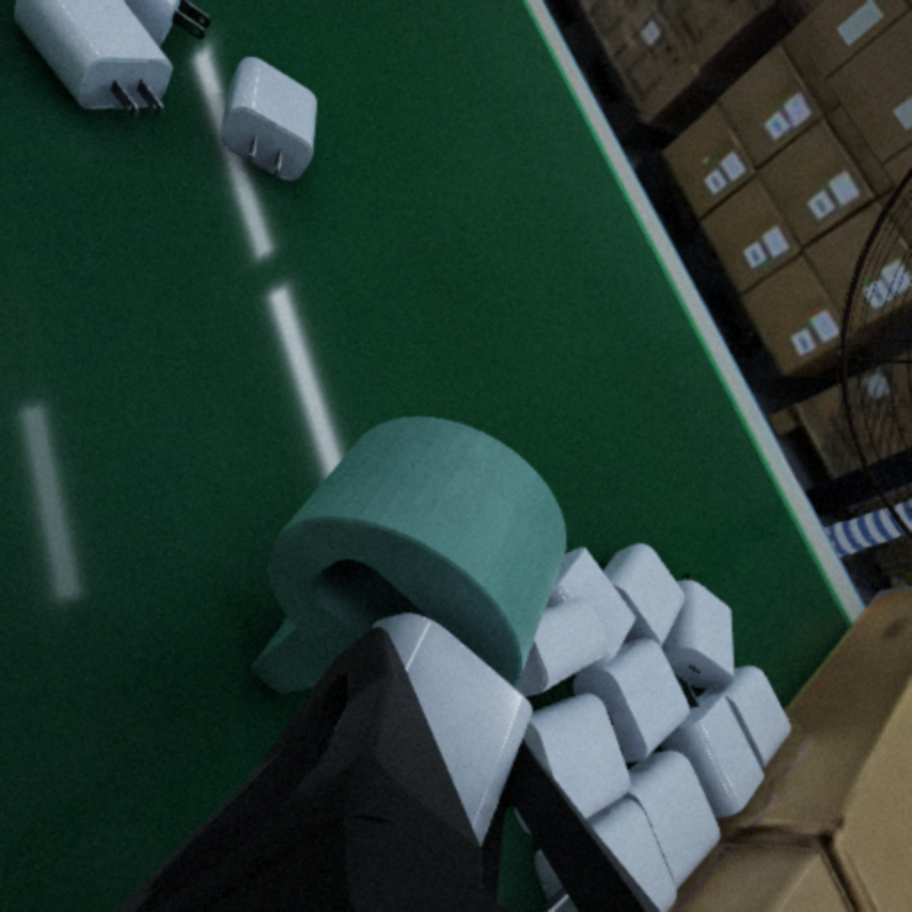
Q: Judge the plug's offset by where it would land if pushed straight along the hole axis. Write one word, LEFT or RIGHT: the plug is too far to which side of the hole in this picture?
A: RIGHT

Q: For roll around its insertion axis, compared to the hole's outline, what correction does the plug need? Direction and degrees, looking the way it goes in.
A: Counterclockwise 2.5°

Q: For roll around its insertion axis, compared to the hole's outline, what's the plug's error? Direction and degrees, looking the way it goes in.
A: Clockwise 2.5°

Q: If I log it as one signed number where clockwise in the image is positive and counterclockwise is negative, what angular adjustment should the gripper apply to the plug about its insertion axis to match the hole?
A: -2.5°

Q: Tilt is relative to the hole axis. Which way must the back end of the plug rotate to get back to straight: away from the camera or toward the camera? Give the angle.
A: Toward the camera, 8.2°
